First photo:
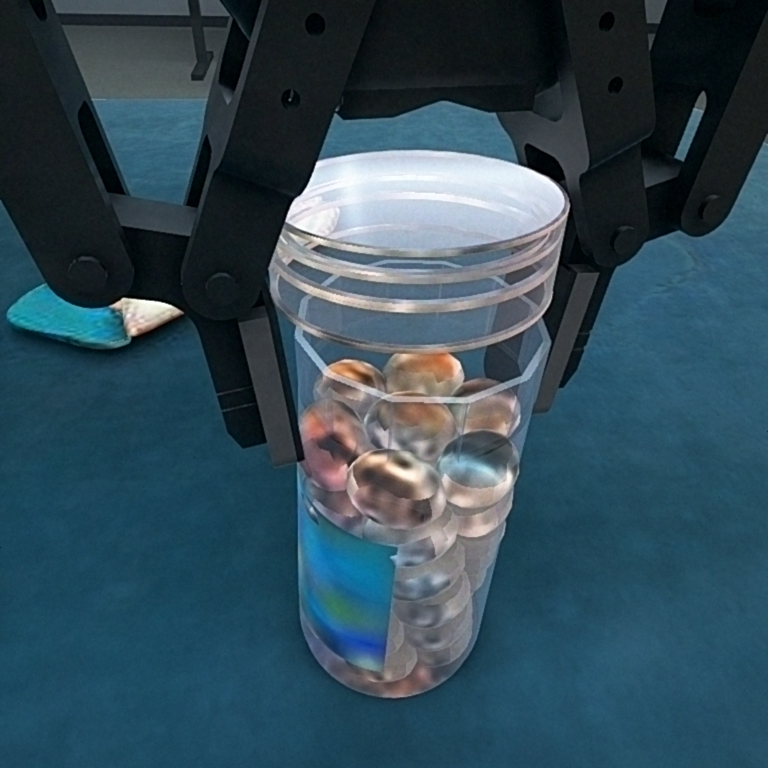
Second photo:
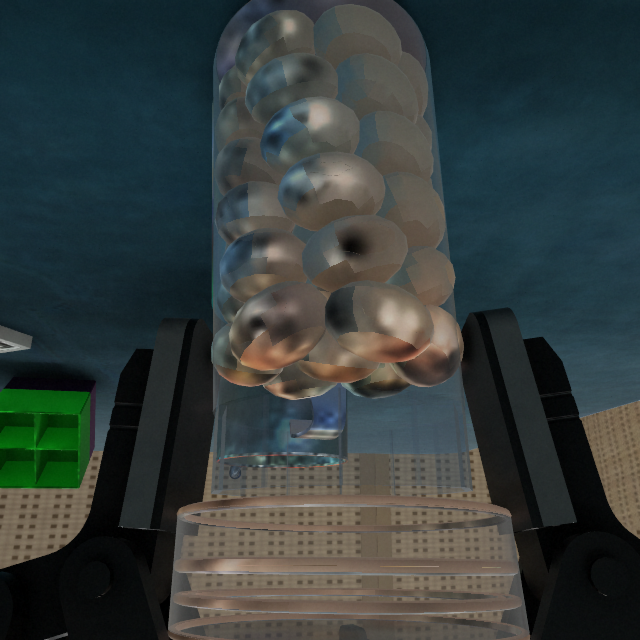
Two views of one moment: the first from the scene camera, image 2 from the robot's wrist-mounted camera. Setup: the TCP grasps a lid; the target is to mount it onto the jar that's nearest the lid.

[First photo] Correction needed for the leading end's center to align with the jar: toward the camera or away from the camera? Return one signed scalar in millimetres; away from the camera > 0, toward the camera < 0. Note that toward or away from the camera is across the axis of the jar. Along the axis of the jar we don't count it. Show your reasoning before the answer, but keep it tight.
The first photo: leading end at (410, 280), jar at (421, 320)
The second photo: leading end at (342, 513), jar at (341, 492)
Let g be the gap along the axis, d the offset away from the first photo's camera, and s the offset to the right in the first photo
s ≈ -2.9 mm
In the first photo it looks 7.7 mm out along the axis: 0.83 g + 0.56 d + 0.01 s = 7.7
In the second photo it looks 3.5 mm out along the axis: 1.0 g - 0.04 d + 0.02 s = 3.5
Solving: g = 3.9 mm, d = 8.1 mm
So: -8.1
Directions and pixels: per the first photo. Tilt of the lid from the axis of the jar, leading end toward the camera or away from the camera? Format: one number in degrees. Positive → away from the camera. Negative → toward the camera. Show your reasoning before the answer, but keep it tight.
If it were straight, the lid would be seen about 60° from end-on
It's seen about 64° from end-on
Its back end leans 64 - 60 = 4° away from the camera, so its leading end points toward the camera
So: -4
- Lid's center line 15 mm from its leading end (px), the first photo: (412, 205)
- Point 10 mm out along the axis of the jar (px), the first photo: (425, 274)
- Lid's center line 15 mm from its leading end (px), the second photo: (343, 612)
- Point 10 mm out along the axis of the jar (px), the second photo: (342, 549)
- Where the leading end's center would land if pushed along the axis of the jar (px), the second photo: (341, 490)
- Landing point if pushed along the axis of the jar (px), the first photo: (408, 296)
